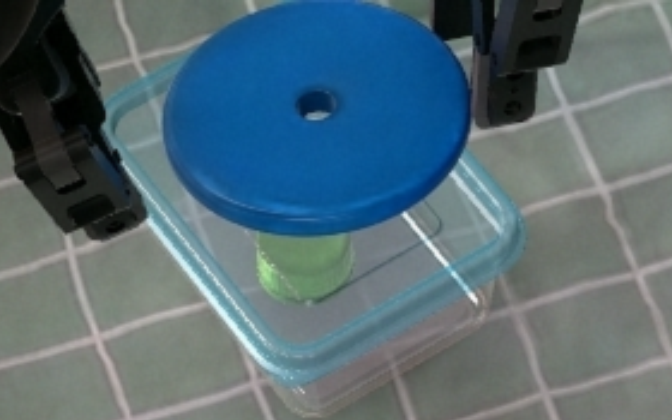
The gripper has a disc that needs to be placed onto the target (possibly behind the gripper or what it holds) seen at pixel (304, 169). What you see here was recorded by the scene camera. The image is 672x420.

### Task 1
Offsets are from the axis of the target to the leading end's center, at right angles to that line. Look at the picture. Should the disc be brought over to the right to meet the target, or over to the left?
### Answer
left
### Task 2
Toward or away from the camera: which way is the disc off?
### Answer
Away from the camera
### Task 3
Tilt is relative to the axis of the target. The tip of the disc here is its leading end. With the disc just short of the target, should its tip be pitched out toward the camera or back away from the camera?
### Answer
Back away from the camera
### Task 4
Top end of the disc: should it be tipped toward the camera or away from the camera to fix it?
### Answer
toward
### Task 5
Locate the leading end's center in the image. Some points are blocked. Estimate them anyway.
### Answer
(318, 126)
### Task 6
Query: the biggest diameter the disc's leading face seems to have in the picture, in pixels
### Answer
304 px
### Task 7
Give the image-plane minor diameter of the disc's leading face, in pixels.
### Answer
220 px
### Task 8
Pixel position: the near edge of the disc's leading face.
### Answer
(330, 238)
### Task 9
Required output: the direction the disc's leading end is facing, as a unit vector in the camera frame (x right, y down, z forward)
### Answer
[0.06, 0.64, 0.76]
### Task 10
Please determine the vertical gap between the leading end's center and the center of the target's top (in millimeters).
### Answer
18 mm
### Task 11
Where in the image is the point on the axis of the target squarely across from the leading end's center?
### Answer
(301, 139)
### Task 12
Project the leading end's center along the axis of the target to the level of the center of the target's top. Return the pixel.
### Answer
(321, 156)
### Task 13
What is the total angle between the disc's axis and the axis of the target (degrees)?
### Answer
7 degrees
